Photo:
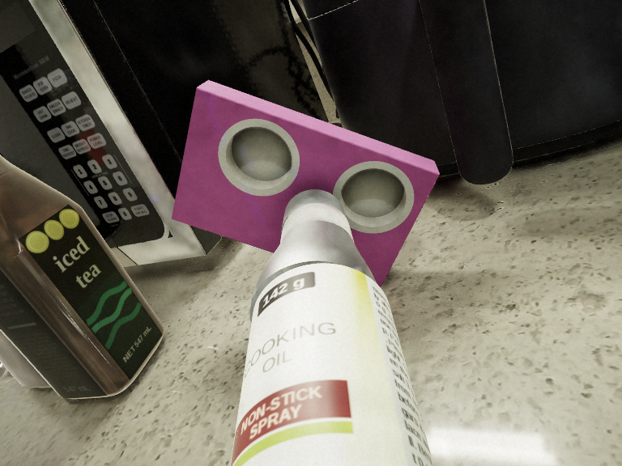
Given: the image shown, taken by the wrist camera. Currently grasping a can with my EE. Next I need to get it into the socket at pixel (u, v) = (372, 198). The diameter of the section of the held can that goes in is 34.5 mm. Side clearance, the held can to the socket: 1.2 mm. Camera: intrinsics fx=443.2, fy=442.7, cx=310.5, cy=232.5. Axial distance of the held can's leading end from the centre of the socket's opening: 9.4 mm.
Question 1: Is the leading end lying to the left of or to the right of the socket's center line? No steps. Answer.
Left
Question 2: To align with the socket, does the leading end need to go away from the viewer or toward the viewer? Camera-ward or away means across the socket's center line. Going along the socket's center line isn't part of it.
Toward
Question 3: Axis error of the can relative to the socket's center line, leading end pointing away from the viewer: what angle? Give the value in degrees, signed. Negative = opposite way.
+1
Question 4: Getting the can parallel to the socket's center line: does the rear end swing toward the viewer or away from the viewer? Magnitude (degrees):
Away, 1°
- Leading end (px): (314, 215)
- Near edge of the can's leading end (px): (315, 187)
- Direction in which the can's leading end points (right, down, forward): [-0.02, -0.48, 0.88]
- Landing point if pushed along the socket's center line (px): (315, 208)
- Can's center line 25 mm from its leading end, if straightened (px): (310, 237)
